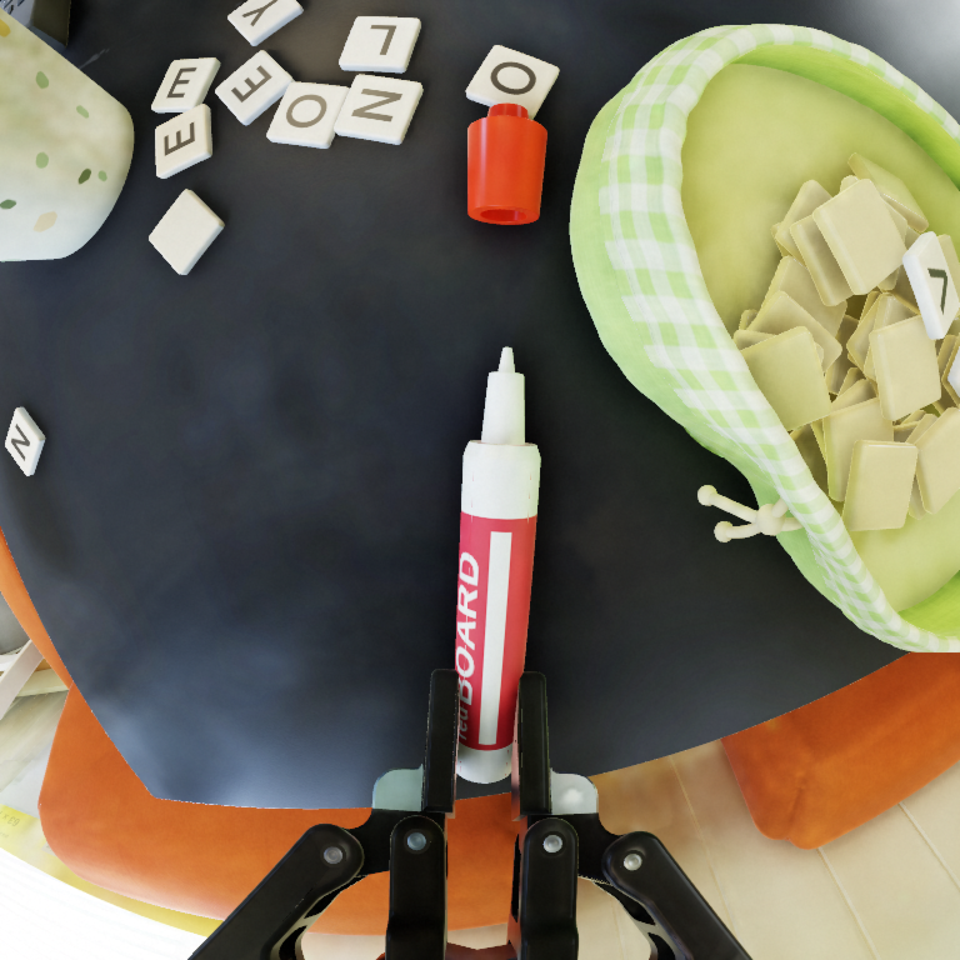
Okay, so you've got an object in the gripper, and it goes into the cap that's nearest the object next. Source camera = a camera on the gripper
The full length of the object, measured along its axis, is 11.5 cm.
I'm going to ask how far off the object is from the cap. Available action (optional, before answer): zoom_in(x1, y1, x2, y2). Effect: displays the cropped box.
zoom_in(300, 120, 730, 550)
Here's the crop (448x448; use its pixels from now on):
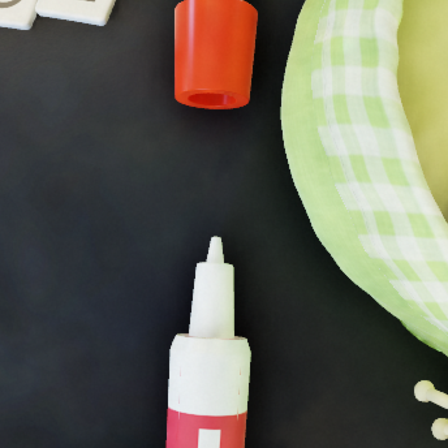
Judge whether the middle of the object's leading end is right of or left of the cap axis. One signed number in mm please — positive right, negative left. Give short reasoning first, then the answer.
Leading end at (216, 237), cap at (212, 99)
Gap along the axis ≈ 30.8 mm
Pushed straight in, it lands at (222, 103)
Its miss has a component of 10.9 px right
Scale that way ≈ 4.55 px/mm
Offset = 10.9 / 4.55 = 2.4 mm
Final answer: 2.4
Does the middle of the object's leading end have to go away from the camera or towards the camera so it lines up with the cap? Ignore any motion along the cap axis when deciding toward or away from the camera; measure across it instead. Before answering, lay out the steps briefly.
Leading end at (216, 237), cap at (212, 99)
Gap along the axis ≈ 30.8 mm
Pushed straight in, it lands at (222, 103)
Its miss has a component of 2.8 px away from the camera
Scale that way ≈ 1.21 px/mm
Offset = 2.8 / 1.21 = 2.3 mm
Final answer: towards
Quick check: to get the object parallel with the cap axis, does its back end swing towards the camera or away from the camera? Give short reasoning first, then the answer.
If it were straight, the object would be seen about 89° from end-on
It's seen about 82° from end-on
Its back end leans 89 - 82 = 7° towards the camera, so its leading end points away from the camera
Final answer: away
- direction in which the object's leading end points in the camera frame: [0.05, -0.99, -0.14]
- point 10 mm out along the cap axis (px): (210, 142)
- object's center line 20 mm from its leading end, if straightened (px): (211, 325)
